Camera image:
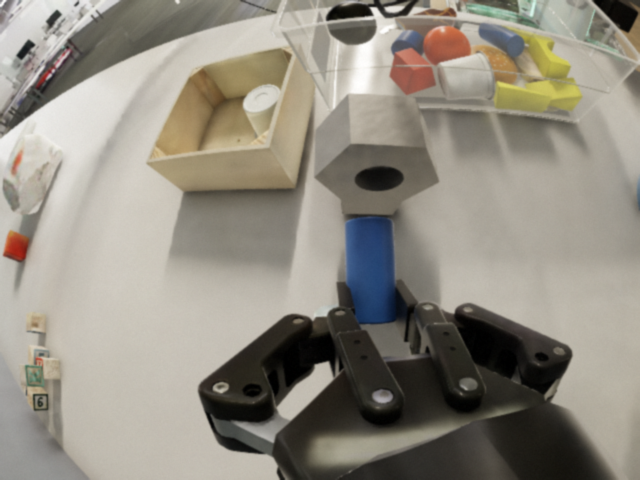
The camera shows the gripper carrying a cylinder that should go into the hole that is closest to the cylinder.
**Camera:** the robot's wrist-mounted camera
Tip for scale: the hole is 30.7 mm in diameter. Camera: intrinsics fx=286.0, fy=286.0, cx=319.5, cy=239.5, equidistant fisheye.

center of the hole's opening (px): (379, 179)
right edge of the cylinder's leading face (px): (393, 220)
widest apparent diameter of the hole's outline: 49 px
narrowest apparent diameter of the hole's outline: 24 px
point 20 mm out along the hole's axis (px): (381, 209)
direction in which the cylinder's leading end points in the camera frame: [-0.01, -0.99, 0.16]
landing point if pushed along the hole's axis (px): (366, 181)
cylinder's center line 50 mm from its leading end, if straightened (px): (371, 308)
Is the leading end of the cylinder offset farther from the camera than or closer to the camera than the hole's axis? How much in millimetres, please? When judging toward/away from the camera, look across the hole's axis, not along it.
farther, 1.6 mm
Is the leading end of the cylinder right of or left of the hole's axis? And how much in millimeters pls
left, 7.8 mm
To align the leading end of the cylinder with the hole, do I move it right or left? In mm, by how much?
right, 7.8 mm
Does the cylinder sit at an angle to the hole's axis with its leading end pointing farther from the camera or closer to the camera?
closer
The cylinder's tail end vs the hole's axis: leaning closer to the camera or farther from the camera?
farther
